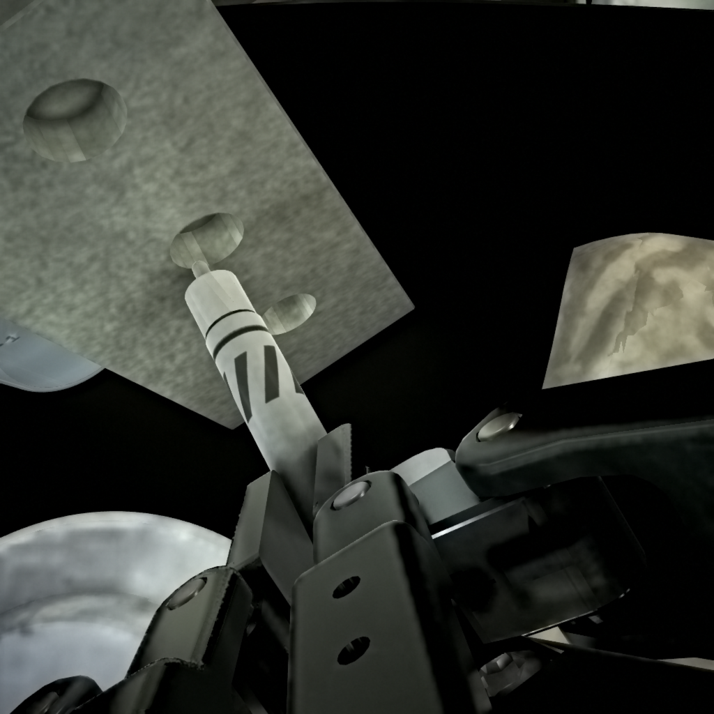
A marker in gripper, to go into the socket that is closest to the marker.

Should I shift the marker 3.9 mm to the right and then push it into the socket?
Yes. It's already straight, so go ahead.
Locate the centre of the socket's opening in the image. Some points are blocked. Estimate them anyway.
[207, 241]
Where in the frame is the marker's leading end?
[197, 263]
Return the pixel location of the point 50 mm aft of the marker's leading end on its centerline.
[307, 467]
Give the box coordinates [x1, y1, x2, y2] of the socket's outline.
[170, 212, 243, 268]
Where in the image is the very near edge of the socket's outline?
[195, 219]
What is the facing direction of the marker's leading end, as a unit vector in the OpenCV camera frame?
[-0.47, -0.76, 0.44]
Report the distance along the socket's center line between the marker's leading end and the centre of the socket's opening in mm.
2.4 mm
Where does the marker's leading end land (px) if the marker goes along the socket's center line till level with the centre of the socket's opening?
[192, 254]
